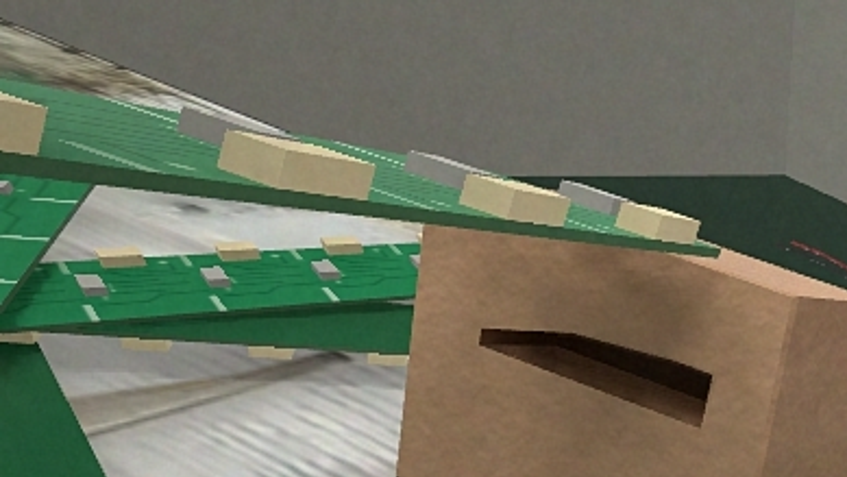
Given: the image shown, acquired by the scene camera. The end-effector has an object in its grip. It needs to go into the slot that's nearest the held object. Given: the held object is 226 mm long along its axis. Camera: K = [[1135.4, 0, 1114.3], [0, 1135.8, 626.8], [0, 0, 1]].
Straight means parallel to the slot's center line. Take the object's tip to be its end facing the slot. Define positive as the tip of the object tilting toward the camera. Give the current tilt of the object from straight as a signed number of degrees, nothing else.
-5
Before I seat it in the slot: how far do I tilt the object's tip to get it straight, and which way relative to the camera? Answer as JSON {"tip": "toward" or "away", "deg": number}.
{"tip": "toward", "deg": 5}
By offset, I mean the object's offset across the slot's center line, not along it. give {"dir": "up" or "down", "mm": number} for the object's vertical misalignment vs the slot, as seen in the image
{"dir": "up", "mm": 18}
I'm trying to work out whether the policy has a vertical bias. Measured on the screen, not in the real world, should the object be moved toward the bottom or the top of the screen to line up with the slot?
Bottom
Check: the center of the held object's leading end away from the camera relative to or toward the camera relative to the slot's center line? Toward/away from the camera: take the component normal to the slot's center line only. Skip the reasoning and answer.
toward
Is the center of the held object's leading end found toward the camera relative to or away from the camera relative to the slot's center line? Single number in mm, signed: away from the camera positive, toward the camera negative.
-6
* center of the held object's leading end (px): x=605, y=206
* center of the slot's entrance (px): x=592, y=359
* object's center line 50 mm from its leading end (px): x=207, y=135
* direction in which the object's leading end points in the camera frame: [0.18, -0.24, 0.95]
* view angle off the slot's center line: 39°
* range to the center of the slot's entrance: 16.2 cm
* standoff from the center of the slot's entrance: 4 mm
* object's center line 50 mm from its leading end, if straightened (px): x=163, y=126
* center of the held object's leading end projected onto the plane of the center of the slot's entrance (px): x=625, y=210
